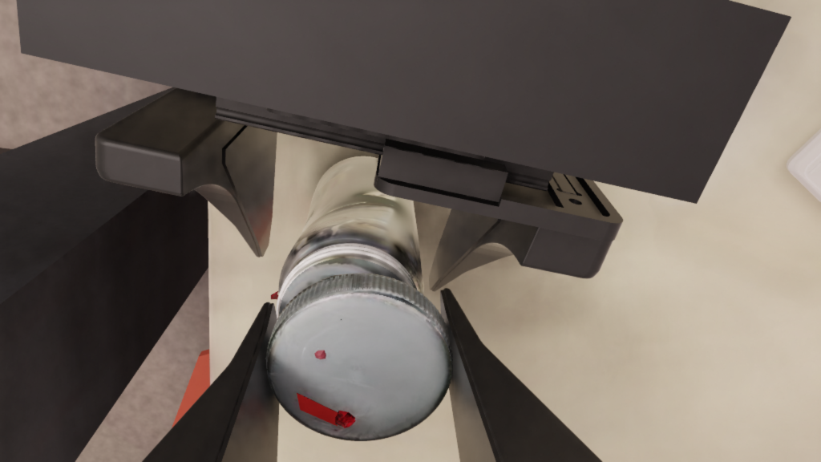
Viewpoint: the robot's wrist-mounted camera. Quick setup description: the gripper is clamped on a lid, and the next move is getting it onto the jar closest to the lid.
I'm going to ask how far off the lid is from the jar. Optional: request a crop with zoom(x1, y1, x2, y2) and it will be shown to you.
zoom(190, 142, 510, 462)
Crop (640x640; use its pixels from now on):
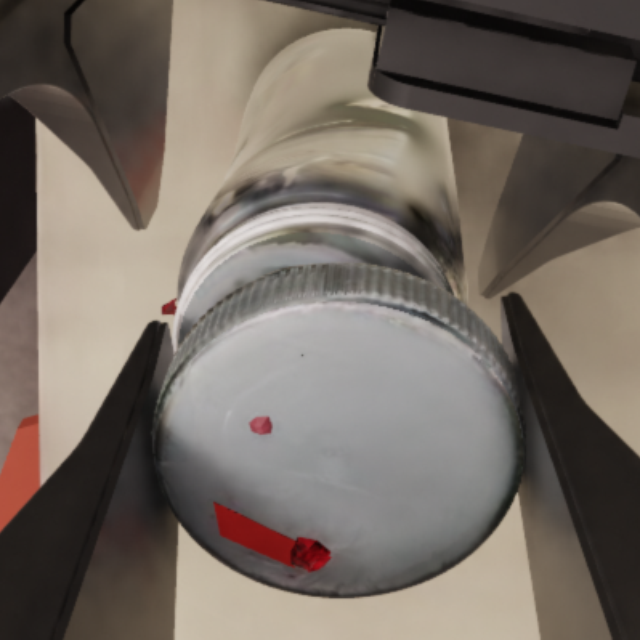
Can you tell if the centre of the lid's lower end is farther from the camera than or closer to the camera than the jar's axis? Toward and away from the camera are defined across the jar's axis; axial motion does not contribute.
Farther
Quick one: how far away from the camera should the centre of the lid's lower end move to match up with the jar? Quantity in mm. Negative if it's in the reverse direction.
-1
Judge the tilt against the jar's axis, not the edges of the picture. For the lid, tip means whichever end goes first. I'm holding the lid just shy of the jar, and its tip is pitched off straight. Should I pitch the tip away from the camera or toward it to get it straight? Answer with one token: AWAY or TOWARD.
AWAY
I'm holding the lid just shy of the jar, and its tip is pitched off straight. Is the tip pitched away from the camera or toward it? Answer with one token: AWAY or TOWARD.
TOWARD
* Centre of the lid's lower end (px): (343, 415)
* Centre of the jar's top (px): (317, 356)
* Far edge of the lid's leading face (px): (328, 552)
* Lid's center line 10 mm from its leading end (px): (340, 459)
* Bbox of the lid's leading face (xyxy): [164, 258, 521, 553]
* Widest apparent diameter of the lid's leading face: 358 px
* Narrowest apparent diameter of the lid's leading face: 293 px
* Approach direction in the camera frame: [-0.04, -0.38, 0.92]
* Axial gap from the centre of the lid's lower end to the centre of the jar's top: 14 mm
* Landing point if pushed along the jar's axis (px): (347, 363)
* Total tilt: 2 deg
